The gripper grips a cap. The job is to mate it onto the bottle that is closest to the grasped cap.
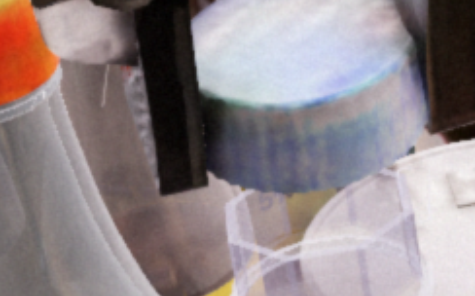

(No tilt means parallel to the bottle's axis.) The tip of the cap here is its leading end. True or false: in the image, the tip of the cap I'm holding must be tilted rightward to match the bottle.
True
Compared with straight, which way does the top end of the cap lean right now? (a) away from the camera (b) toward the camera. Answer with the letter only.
b
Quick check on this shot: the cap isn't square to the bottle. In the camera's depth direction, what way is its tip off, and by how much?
Away from the camera, 7°
